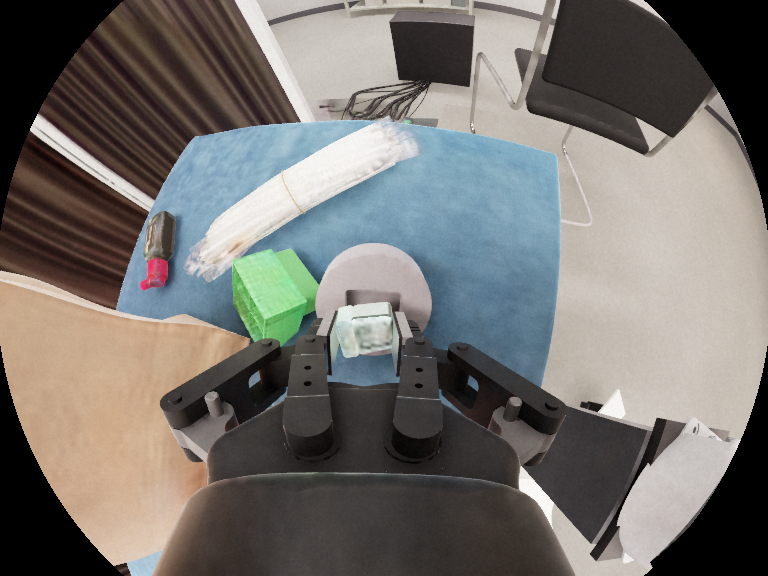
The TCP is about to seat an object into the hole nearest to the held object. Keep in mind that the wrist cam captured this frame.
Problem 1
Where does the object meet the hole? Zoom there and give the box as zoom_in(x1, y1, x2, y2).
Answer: zoom_in(290, 250, 430, 390)
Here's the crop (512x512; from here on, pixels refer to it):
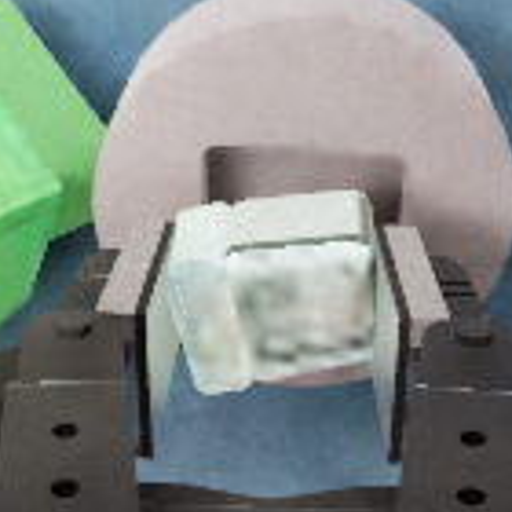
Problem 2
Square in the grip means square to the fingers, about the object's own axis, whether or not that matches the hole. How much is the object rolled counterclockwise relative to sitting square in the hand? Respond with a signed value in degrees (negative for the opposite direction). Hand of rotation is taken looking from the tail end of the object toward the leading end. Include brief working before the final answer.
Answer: Across its leading end, its midline runs from (189, 272) to (374, 241)
Square in the fingers, that would run from (187, 254) to (374, 258)
So it's rolled about 12° counterclockwise
=> 12
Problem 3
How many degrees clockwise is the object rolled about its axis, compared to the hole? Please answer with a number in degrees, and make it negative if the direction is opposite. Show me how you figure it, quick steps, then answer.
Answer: Across its leading end, its midline runs from (189, 272) to (374, 241)
Matched to the hole, that would run from (187, 256) to (375, 257)
So it's rolled about 11° counterclockwise
=> -11
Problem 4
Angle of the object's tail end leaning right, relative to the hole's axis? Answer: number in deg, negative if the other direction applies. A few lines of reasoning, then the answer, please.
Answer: Leading end at (281, 257)
20 mm back along its center line: (280, 318)
If it were straight, that would be at (279, 326)
The difference has a component of 1.2 px right
At about 6.55 px/mm, that's 1.2 / 6.55 = 0.2 mm
Its tail end leans asin(0.2 / 20) = 1° that way, so its leading end points left
=> 1
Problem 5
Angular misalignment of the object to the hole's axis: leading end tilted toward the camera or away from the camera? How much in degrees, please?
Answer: Away, 4°
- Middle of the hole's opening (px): (306, 220)
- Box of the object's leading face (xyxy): [176, 187, 377, 329]
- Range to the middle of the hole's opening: 17.8 cm
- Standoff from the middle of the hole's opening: 12.5 mm
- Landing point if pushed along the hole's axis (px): (282, 220)
